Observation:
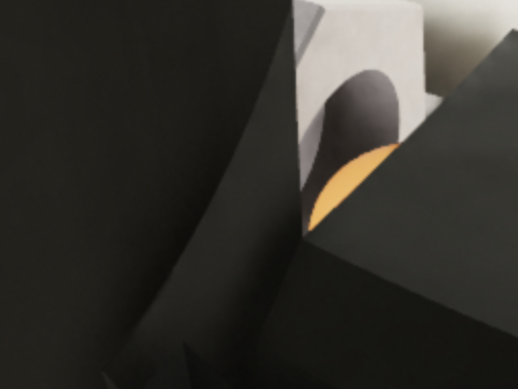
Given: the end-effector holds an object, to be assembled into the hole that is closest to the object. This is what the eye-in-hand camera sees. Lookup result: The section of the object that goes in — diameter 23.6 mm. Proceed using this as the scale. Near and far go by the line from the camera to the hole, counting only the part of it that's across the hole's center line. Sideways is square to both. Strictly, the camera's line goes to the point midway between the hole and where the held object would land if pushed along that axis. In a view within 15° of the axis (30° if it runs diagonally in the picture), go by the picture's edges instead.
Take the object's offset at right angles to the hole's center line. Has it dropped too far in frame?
Yes
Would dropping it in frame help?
No
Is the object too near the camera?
Yes
